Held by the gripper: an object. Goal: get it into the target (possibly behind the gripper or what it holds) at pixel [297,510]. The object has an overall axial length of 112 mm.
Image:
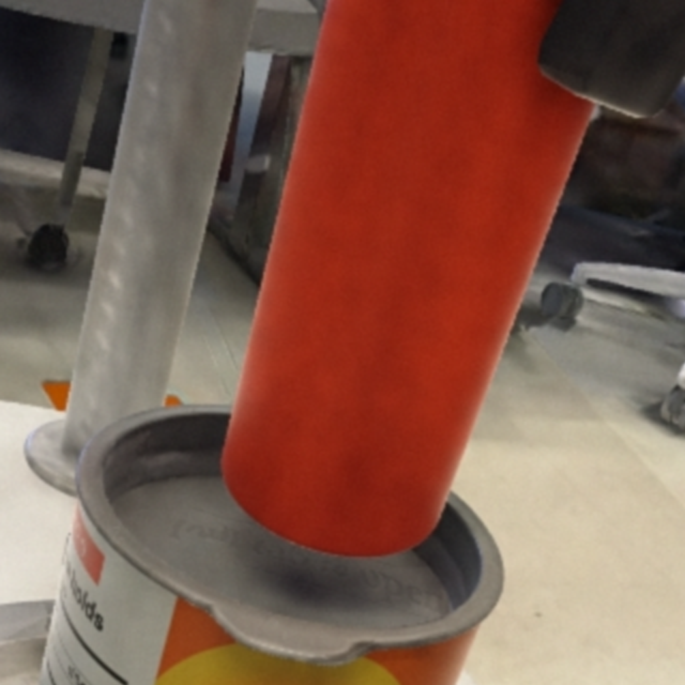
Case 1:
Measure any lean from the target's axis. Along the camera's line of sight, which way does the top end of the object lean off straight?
Toward the camera

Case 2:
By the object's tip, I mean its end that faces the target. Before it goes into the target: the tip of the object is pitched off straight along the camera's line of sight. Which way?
Away from the lens

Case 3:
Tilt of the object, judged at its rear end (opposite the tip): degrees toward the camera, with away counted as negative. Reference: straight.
7°

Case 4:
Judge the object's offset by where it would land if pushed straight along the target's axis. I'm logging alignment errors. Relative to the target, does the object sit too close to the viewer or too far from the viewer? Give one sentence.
It sits too far from the viewer.

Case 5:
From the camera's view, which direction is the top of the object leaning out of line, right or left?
Left

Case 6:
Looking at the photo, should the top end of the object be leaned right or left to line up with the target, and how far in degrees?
Right, 2°

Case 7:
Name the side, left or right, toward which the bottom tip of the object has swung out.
right

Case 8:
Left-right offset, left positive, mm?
-3.7 mm

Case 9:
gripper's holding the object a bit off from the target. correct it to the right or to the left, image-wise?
to the left

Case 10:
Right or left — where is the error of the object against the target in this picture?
Right
